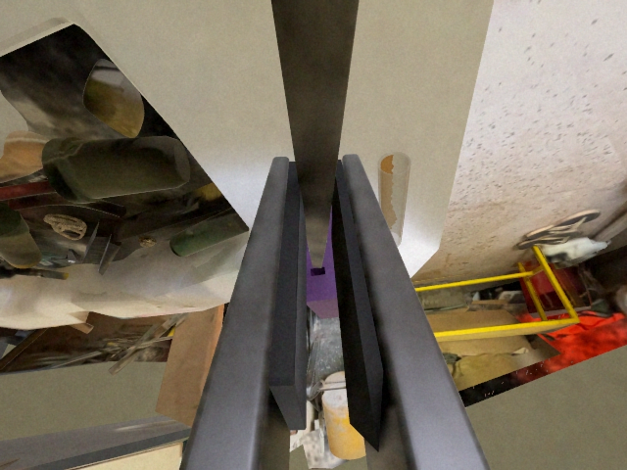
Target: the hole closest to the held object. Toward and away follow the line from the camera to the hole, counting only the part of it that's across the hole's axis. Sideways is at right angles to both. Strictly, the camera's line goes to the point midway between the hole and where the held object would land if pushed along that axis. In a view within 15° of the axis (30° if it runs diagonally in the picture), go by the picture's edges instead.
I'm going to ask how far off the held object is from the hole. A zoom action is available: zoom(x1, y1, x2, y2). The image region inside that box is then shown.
zoom(260, 200, 360, 300)
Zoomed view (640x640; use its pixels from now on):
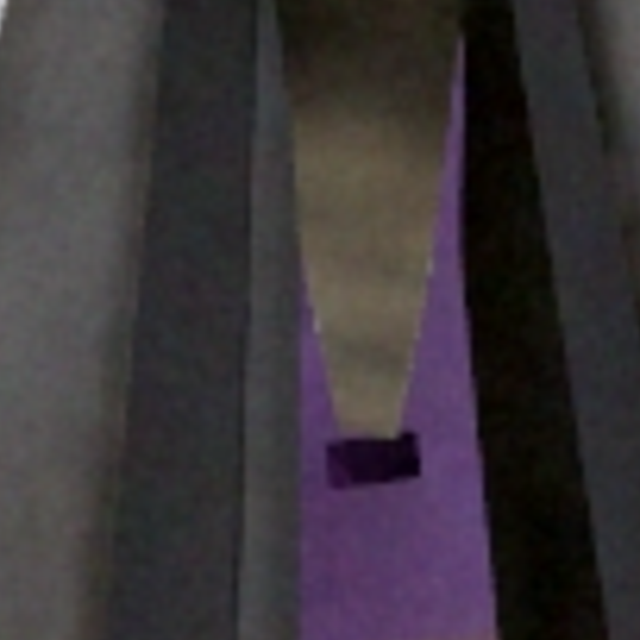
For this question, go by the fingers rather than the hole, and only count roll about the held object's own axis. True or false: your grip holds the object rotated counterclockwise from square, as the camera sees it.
False
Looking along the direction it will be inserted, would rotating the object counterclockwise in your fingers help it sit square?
Yes
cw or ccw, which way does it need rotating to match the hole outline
ccw
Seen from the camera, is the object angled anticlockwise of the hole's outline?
No
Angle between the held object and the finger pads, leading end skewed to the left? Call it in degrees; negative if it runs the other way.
0
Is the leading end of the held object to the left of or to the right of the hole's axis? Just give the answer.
right
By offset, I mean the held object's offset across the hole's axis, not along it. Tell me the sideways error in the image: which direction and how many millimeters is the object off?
Right, 1.7 mm
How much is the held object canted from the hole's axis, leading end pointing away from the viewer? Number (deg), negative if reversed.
18
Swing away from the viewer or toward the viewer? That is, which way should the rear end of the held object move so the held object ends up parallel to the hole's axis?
away
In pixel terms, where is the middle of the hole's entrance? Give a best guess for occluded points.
[372, 460]
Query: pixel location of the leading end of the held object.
[368, 422]
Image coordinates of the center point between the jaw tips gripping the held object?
[367, 22]
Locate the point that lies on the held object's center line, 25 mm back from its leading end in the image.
[369, 373]
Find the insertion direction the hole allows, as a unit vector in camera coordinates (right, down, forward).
[0.24, 0.48, 0.85]
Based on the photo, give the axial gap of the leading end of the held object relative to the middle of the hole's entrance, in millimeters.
10.8
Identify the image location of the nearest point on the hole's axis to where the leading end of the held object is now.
[349, 421]
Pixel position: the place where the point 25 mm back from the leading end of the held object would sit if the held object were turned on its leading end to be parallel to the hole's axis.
[304, 314]
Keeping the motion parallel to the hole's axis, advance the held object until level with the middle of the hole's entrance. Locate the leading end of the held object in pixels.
[391, 460]
